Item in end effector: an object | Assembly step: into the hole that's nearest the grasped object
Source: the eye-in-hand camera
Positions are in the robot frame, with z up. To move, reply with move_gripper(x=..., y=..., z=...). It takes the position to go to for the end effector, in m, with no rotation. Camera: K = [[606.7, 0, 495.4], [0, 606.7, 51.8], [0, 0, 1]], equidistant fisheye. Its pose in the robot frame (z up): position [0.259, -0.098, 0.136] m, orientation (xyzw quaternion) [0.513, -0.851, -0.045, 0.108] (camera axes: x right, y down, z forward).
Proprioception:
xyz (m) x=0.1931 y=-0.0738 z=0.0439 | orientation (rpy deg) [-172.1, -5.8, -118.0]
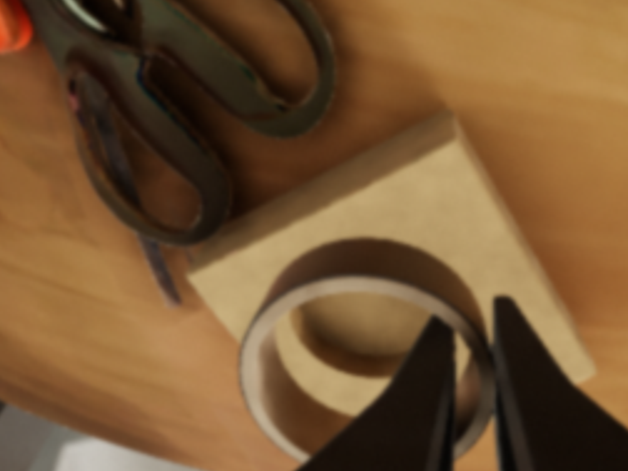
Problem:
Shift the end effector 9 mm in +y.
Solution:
move_gripper(x=0.1931, y=-0.0648, z=0.0439)

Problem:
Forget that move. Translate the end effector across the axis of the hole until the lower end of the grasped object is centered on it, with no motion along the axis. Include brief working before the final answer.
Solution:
Now at x=0.1931 y=-0.0738 z=0.0439
Move by x=-0.0170 y=0.0125 z=0.0000
x: 0.1931 - 0.0170 = 0.1761
y: -0.0738 + 0.0125 = -0.0613
z: 0.0439 + 0.0000 = 0.0439
Final answer: move_gripper(x=0.1761, y=-0.0613, z=0.0439)
